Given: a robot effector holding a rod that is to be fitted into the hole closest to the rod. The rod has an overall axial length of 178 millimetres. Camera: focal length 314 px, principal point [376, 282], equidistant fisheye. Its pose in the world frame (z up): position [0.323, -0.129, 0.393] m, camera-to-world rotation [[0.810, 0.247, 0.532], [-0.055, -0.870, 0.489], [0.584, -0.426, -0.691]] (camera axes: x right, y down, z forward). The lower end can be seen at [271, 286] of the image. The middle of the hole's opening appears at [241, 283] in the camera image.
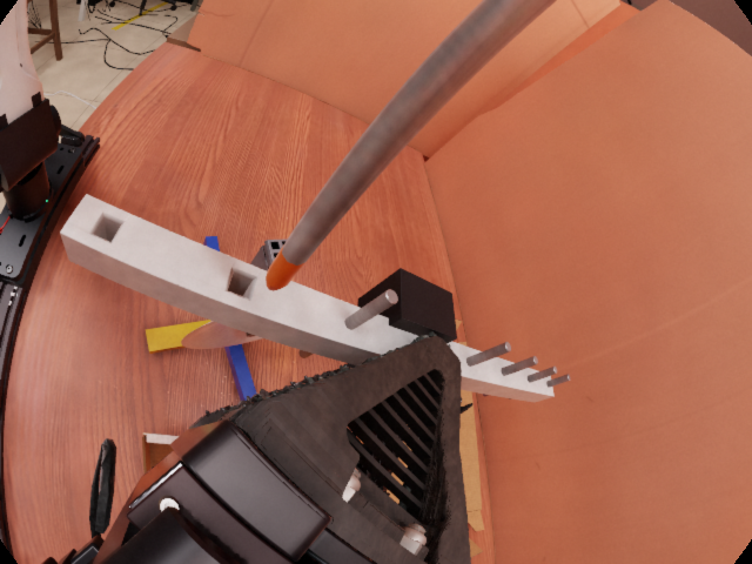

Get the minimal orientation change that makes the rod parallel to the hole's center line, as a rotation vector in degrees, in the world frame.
[1, 1, 0]
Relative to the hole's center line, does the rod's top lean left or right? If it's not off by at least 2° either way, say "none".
none
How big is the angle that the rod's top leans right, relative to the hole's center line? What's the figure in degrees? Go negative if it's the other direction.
-1
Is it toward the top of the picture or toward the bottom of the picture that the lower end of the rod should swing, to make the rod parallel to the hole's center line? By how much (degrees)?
1° up
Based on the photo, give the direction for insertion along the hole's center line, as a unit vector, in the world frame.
[0.00, 0.00, -1.00]
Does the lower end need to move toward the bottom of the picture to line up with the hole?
No
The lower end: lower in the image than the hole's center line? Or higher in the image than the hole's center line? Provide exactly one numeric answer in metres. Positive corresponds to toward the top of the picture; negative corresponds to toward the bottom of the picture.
-0.0049
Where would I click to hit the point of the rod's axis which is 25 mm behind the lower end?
[320, 219]
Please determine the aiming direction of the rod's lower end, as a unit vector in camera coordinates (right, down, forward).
[-0.57, 0.45, 0.69]
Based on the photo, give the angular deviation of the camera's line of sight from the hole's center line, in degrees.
29
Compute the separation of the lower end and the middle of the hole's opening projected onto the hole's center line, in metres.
0.0126
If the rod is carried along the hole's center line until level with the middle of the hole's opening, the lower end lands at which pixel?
[256, 306]
